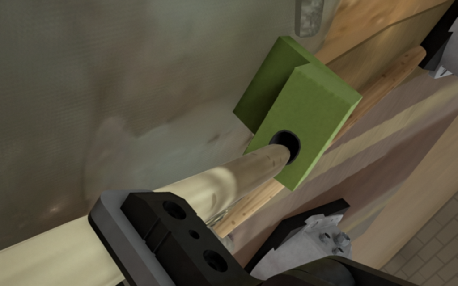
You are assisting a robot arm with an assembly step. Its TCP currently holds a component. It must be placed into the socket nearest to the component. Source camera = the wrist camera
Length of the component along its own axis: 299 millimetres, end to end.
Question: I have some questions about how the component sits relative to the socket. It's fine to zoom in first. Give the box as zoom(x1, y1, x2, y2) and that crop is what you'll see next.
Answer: zoom(220, 100, 340, 220)
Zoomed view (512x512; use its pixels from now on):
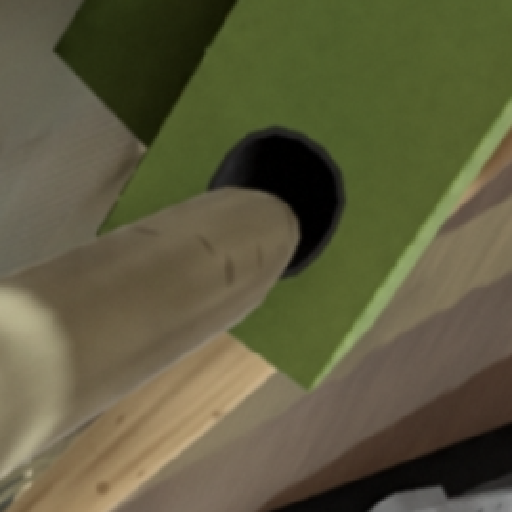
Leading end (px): (253, 240)
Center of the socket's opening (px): (272, 204)
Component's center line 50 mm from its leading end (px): (158, 293)
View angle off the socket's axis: 24°
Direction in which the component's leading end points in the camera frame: [0.36, -0.11, 0.93]
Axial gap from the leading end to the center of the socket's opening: 0.0037 m
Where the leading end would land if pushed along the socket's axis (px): (261, 233)
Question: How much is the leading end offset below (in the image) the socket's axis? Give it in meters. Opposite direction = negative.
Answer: 0.0050
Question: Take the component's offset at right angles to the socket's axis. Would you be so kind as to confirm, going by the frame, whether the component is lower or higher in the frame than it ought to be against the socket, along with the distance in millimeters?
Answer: Lower, 5.0 mm
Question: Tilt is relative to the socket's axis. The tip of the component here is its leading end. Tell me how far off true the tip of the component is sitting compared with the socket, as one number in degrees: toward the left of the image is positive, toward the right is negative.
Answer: 4°
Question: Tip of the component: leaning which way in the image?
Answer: Left
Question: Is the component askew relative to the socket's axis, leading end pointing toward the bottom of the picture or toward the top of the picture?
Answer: Down
